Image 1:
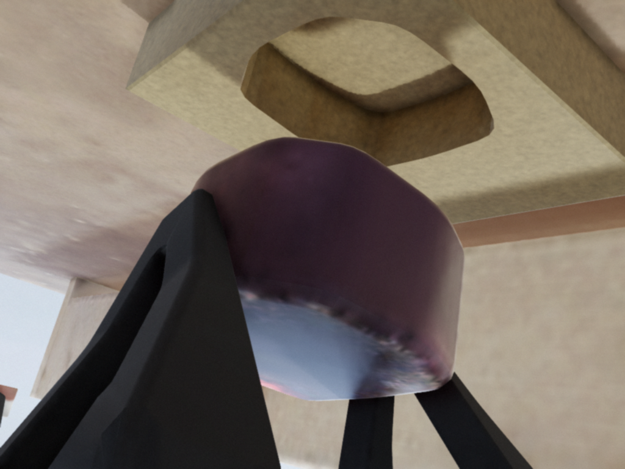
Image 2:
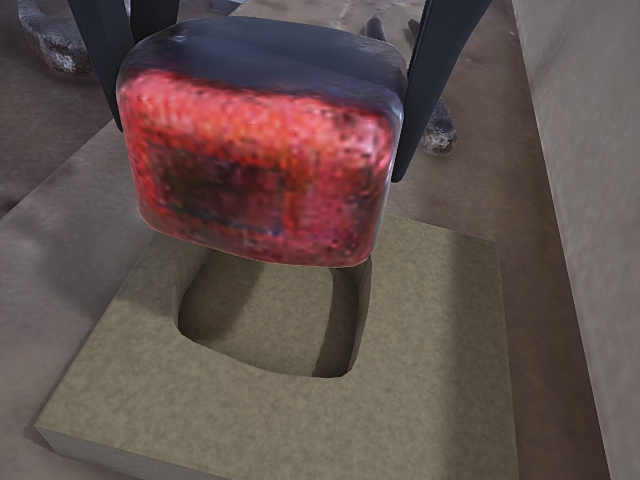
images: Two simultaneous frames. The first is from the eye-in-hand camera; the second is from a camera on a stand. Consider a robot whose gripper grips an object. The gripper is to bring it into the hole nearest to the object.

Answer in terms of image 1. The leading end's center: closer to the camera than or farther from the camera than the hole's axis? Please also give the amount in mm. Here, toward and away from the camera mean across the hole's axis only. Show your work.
Image 1: leading end at (322, 224), hole at (361, 107)
Image 2: leading end at (273, 191), hole at (278, 281)
Let g be the gap along the axis, d the offset away from image 1's camera, and s the offset to the right in image 1
s ≈ -3.5 mm
In image 1 it looks 30.1 mm out along the axis: 0.86 g + 0.51 d + 0.01 s = 30.1
In image 2 it looks 24.0 mm out along the axis: 0.59 g - 0.71 d + 0.39 s = 24.0
Solving: g = 37.7 mm, d = -4.4 mm
Answer: 4.4 mm closer
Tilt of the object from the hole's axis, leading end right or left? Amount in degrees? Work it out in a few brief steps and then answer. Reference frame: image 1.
Leading end at (322, 224)
30 mm back along its center line: (297, 335)
If it were straight, that would be at (295, 341)
The difference has a component of 0.5 px right
At about 4.3 px/mm, that's 0.5 / 4.3 = 0.1 mm
Its back end leans asin(0.1 / 30) = 0° that way
Answer: 0°
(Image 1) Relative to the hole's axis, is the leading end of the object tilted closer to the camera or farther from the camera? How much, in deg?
10° farther
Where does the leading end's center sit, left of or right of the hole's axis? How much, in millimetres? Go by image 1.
3.5 mm left
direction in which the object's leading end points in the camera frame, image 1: [0.20, -0.85, 0.48]
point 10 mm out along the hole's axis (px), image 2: (281, 263)
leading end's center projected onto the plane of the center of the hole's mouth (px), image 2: (264, 274)
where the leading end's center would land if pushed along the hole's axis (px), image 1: (351, 96)
